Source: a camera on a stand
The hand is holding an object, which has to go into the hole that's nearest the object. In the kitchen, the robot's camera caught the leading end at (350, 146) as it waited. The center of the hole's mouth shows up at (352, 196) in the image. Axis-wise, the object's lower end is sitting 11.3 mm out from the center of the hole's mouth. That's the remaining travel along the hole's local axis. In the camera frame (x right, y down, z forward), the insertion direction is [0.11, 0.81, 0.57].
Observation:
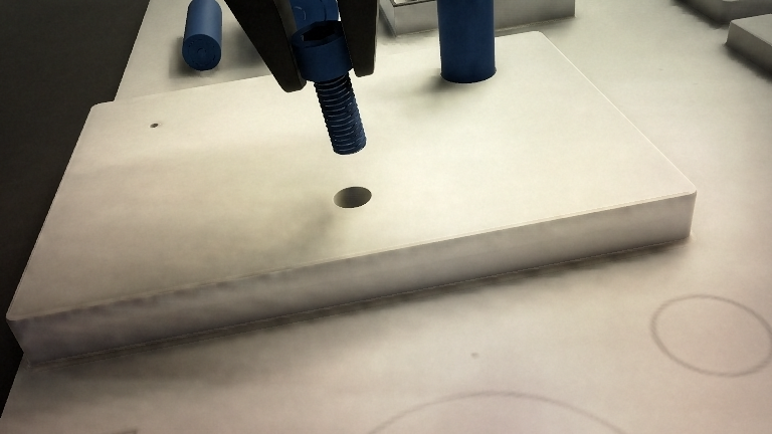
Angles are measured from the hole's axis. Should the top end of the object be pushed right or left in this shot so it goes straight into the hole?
Right.
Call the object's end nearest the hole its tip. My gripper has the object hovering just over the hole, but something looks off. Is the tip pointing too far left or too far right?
Too far right.
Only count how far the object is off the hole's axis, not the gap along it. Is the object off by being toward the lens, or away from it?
Away from the lens, 4 mm.
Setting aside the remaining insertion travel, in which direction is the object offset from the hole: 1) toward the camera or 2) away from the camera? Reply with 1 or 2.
2
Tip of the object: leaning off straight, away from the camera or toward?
Away
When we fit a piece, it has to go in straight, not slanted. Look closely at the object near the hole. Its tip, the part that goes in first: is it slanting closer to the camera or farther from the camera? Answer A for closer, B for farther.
B
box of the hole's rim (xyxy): [333, 186, 371, 207]
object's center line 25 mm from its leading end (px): (322, 48)
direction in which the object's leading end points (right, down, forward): [0.20, 0.76, 0.61]
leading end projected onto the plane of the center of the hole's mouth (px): (356, 186)
